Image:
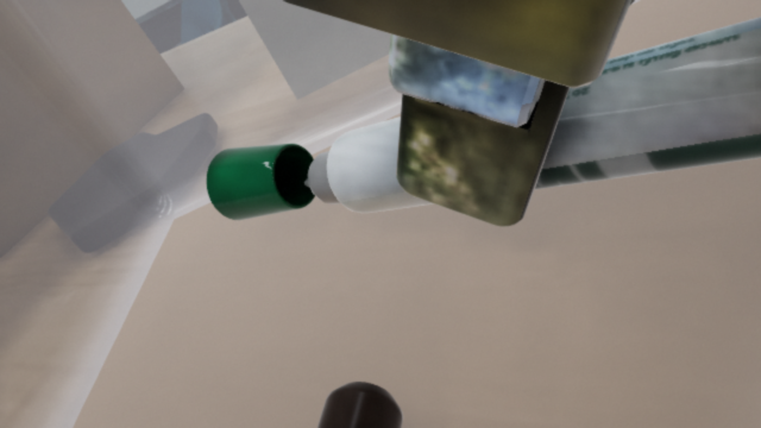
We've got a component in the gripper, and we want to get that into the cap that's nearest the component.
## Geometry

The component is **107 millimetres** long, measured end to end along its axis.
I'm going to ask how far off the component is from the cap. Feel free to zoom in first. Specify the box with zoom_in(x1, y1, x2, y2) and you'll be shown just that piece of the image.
zoom_in(230, 100, 450, 320)
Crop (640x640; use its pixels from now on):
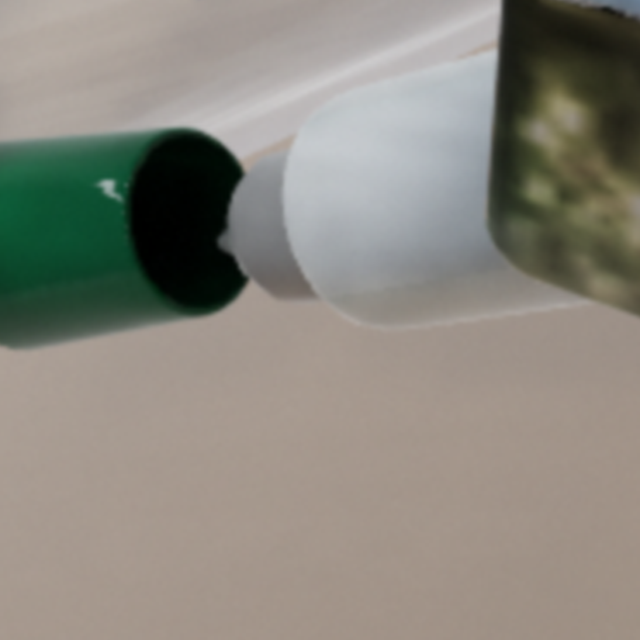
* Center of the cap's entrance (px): [195, 221]
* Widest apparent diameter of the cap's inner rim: 173 px
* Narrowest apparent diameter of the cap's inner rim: 123 px
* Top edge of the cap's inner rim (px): [183, 134]
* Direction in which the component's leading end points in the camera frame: [-0.75, 0.10, 0.65]
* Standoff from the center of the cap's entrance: 1.3 mm
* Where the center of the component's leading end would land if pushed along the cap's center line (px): [210, 243]
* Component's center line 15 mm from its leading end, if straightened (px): [367, 224]
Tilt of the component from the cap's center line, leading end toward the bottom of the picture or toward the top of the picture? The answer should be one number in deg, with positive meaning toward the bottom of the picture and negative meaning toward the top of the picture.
3
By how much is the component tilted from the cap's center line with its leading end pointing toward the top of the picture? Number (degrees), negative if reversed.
-3
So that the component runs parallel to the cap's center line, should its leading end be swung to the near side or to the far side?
Near side
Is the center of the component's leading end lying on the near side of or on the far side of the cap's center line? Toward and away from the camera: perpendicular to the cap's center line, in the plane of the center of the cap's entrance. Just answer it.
Far side
